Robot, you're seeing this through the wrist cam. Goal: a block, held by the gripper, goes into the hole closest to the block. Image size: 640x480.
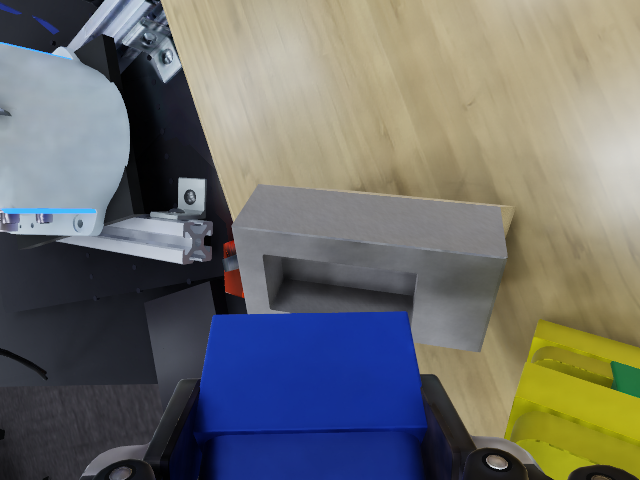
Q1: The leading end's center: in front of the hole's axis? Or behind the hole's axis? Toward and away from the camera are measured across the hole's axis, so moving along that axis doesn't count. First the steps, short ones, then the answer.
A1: Leading end at [311, 340], hole at [337, 293]
Gap along the axis ≈ 41.0 mm
Pushed straight in, it lands at [334, 264]
Its miss has a component of 26.8 px toward the viewer
Scale that way ≈ 1.7 px/mm
Offset = 26.8 / 1.7 = 15.8 mm
Answer: In front

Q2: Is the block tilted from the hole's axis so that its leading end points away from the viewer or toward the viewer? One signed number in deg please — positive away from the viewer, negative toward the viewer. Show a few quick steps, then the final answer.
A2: If it were straight, the block would be seen about 52° from end-on
It's seen about 56° from end-on
Its back end leans 56 - 52 = 4° away from the viewer, so its leading end points toward the viewer
Answer: -4

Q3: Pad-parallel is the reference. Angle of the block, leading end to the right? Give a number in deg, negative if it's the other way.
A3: 0

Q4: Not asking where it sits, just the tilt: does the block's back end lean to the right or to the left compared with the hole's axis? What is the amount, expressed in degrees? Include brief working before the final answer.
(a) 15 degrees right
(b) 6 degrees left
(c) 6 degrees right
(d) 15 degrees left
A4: Leading end at [311, 340]
30 mm back along its center line: [311, 425]
If it were straight, that would be at [286, 418]
The difference has a component of 26.1 px to the right
At about 3.37 px/mm, that's 26.1 / 3.37 = 7.7 mm
Its back end leans asin(7.7 / 30) = 15° that way, so its leading end points to the left
Answer: a

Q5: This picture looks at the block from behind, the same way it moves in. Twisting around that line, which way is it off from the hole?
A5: Clockwise.

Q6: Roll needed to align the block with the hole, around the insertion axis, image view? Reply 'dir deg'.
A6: ccw 2

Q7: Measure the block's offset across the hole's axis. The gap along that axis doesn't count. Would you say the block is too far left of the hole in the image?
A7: Yes

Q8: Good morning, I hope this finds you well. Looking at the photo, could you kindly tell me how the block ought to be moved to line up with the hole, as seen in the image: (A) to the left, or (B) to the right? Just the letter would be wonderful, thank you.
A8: B

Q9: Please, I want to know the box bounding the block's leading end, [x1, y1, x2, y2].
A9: [212, 310, 408, 365]

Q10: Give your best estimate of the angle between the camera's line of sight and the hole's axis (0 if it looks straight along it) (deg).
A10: 45

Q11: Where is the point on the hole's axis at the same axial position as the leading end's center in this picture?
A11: [316, 370]
